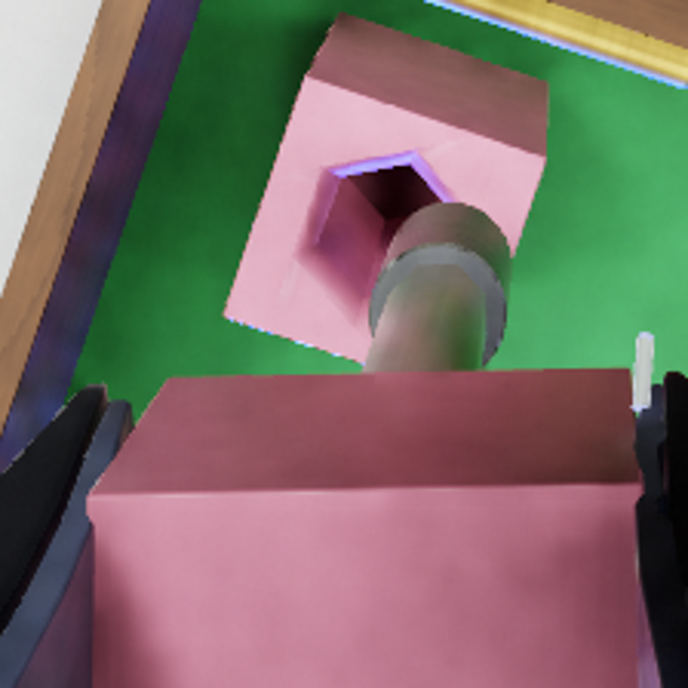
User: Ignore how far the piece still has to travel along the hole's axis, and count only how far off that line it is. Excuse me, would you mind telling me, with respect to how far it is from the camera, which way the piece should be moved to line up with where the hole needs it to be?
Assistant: Farther from the camera
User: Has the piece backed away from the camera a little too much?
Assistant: No
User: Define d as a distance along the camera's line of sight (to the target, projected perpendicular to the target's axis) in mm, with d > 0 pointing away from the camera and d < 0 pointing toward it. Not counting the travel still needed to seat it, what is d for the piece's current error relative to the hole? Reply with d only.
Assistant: -6.3
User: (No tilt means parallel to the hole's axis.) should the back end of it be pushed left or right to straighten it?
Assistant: right
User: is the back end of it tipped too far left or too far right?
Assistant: left
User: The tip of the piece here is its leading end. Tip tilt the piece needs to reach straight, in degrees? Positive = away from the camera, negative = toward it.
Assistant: -7°
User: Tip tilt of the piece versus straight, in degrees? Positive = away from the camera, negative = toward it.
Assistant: +7°
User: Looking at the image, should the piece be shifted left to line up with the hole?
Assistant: Yes
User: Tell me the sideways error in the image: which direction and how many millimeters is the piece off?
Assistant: Right, 6.6 mm
